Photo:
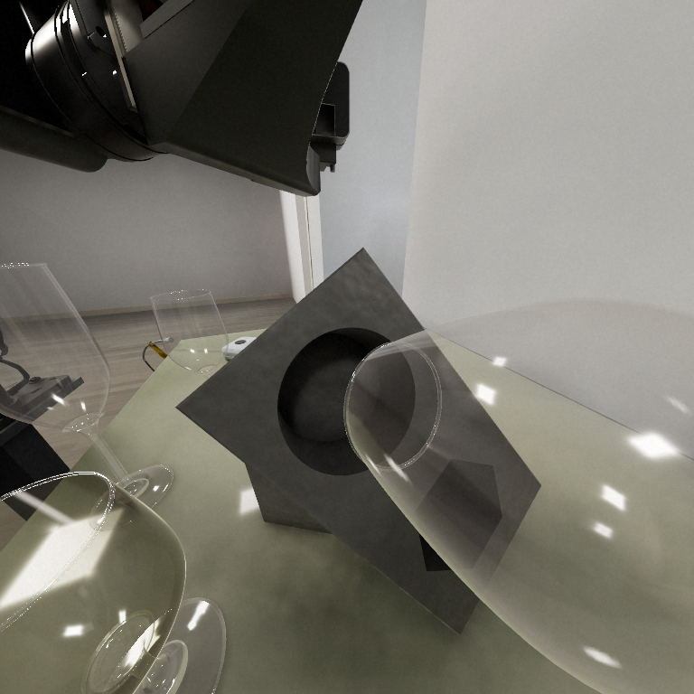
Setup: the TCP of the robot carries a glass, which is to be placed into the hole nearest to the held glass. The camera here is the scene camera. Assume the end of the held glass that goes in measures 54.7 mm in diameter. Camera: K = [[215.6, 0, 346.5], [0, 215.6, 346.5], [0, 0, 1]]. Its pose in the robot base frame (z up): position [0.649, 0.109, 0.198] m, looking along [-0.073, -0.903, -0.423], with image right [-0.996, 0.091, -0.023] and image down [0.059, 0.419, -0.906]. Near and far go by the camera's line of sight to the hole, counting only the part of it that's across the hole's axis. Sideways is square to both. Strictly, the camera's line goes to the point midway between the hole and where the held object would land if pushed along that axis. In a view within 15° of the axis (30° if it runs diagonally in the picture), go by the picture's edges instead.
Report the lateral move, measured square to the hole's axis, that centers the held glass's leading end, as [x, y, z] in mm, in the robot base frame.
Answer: [12.9, 2.8, 2.5]

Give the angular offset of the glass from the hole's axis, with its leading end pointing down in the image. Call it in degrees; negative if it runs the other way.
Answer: 6

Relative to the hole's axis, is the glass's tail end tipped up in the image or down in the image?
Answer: Up

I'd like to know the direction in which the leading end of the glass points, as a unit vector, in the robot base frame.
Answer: [0.43, -0.82, -0.39]

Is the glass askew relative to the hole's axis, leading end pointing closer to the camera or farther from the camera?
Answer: Closer

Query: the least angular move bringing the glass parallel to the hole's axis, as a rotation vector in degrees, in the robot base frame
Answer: [-1, 4, -9]

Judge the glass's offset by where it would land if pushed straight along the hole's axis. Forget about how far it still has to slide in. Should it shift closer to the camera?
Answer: Yes

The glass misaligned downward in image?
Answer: No

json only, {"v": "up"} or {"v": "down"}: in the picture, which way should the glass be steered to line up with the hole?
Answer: {"v": "down"}

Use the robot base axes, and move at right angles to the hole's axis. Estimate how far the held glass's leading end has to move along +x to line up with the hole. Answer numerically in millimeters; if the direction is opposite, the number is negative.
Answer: 12.9

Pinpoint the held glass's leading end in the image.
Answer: (397, 404)

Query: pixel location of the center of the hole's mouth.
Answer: (354, 400)

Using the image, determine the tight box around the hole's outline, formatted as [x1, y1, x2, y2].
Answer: [277, 327, 415, 475]

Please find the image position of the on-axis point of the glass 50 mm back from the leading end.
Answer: (614, 464)

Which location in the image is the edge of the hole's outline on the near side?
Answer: (287, 367)

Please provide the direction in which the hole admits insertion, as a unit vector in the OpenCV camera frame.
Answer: [-0.34, 0.00, 0.94]

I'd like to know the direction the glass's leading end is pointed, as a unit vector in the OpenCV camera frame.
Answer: [-0.49, 0.04, 0.87]

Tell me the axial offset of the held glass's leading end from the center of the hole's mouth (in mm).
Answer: 8.9 mm

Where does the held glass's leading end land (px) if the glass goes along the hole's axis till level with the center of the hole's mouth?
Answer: (385, 398)
